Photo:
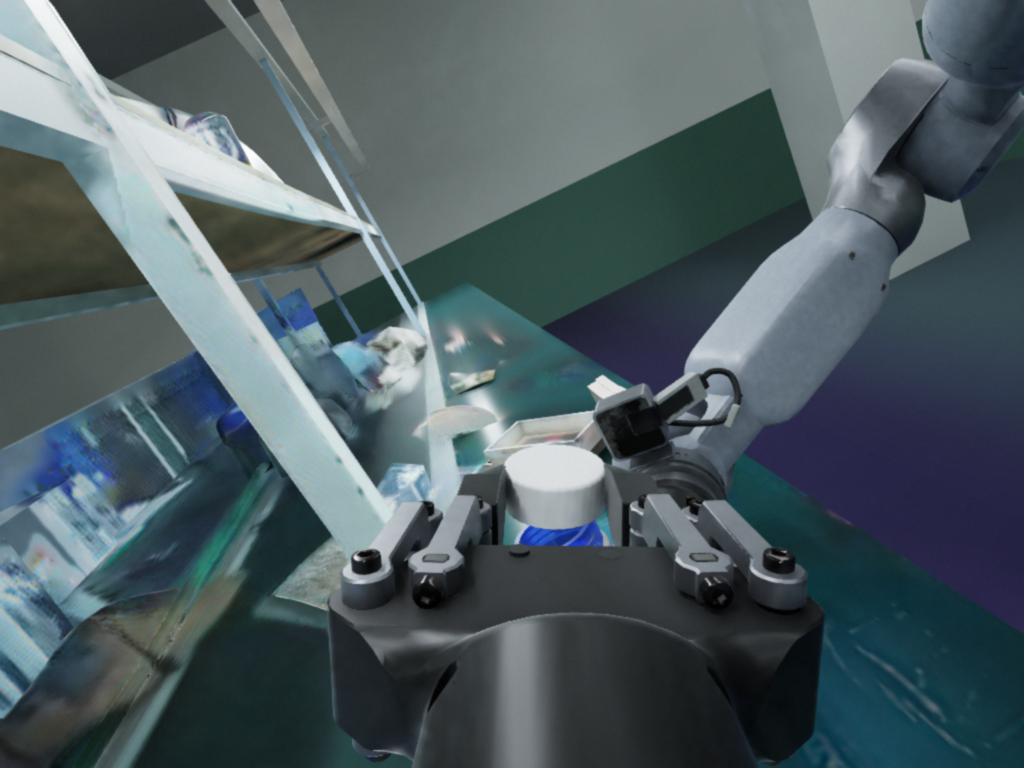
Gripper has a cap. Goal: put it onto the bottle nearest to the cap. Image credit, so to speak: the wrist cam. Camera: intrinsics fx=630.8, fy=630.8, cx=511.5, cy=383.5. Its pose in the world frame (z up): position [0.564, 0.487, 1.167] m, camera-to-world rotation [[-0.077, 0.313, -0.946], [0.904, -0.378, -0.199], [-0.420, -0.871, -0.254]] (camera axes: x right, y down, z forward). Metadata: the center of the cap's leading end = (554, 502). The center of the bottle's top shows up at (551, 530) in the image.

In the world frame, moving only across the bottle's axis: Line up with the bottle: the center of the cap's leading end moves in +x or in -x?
+x
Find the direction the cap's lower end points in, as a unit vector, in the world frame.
[-0.01, -0.40, -0.91]
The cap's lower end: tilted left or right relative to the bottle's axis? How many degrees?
23 deg left
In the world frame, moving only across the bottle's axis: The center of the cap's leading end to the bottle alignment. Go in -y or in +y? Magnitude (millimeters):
4.6 mm -y
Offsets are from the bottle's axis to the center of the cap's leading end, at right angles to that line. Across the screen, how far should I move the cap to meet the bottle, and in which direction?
5.3 mm to the left
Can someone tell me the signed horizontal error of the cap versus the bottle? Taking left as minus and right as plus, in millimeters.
+5.3 mm
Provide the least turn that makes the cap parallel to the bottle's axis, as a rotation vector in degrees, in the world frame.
[24, -1, 0]
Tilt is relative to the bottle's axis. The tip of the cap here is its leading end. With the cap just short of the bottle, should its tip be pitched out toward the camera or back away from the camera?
Out toward the camera
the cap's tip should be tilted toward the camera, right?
yes
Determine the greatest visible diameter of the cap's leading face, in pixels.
102
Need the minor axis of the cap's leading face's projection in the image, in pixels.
51
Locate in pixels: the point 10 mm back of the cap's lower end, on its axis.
(554, 477)
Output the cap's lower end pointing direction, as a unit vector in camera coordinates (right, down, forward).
[0.02, 0.95, 0.32]
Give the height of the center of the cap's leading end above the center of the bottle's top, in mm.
8.1
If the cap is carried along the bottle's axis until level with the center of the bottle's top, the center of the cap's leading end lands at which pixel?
(563, 520)
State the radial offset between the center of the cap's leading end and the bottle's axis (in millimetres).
5.8
